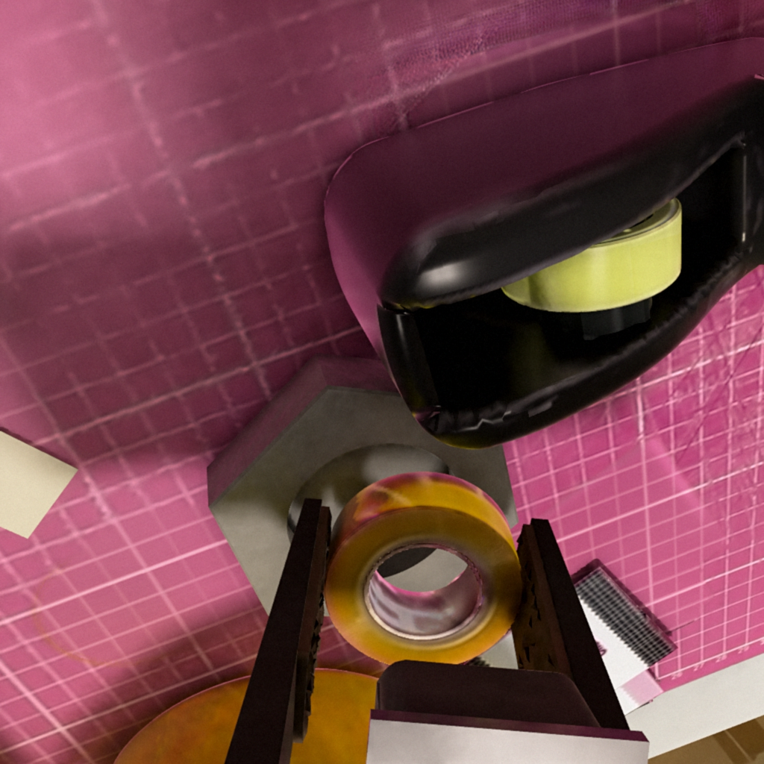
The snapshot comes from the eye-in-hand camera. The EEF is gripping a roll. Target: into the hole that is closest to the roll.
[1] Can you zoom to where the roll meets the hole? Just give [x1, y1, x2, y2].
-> [170, 290, 520, 640]
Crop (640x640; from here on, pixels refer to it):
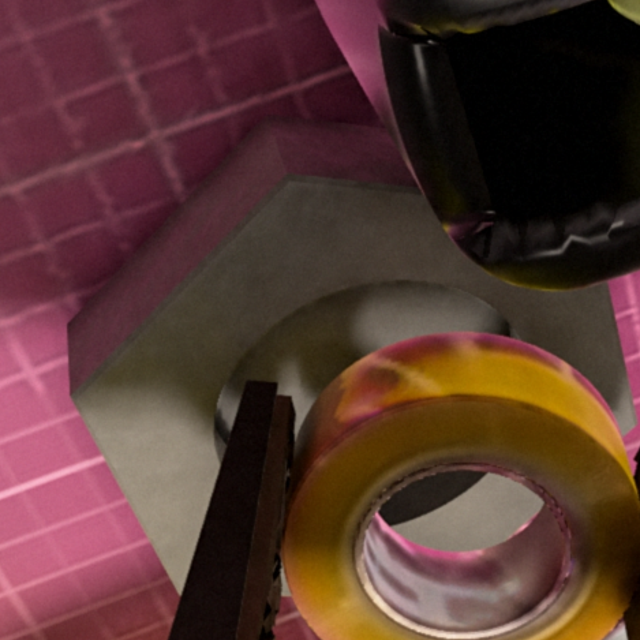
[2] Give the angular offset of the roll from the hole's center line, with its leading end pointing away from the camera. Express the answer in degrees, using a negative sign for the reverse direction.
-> +12
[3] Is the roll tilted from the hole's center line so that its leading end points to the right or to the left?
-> right
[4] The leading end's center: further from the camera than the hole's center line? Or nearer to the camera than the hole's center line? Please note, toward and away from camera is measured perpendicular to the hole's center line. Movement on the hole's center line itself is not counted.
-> nearer
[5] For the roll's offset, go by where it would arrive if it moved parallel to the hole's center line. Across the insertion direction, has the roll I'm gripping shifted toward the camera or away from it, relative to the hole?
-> It has shifted toward the camera.
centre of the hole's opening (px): [376, 413]
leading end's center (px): [458, 476]
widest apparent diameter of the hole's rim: 325 px
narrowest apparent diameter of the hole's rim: 239 px
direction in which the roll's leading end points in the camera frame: [0.01, -0.38, 0.92]
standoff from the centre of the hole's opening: 18.1 mm
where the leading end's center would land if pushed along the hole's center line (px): [423, 389]
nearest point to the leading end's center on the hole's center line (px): [406, 502]
